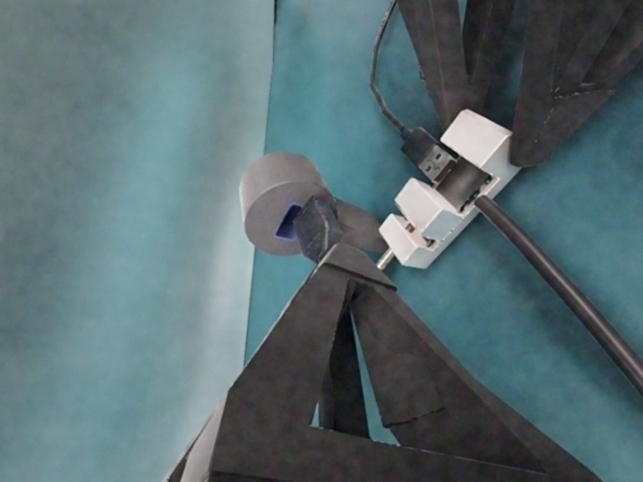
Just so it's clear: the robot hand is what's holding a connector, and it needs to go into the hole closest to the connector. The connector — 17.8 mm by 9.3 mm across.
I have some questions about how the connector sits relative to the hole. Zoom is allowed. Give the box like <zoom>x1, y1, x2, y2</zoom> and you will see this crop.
<zoom>250, 150, 390, 290</zoom>
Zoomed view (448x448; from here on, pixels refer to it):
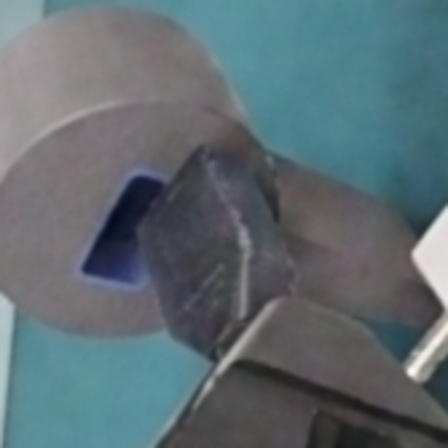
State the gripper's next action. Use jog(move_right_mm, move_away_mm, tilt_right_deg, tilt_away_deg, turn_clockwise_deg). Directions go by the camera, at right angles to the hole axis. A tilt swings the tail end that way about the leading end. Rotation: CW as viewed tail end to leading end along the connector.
jog(-9.1, 4.3, 1, 1, -7)
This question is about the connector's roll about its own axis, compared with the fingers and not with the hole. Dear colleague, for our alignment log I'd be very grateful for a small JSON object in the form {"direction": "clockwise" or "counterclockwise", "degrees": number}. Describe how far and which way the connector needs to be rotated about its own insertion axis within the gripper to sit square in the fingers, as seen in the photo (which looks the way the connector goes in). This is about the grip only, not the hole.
{"direction": "counterclockwise", "degrees": 11}
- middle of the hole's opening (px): (137, 233)
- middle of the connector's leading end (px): (190, 196)
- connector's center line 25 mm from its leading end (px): (236, 314)
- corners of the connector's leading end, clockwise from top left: (199, 137), (251, 163), (182, 250), (130, 229)
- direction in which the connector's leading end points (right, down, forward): [-0.26, -0.66, 0.71]
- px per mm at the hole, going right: 6.8
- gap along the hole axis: 0.0015 m
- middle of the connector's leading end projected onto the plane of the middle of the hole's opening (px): (188, 190)
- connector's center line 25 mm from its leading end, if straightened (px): (240, 316)
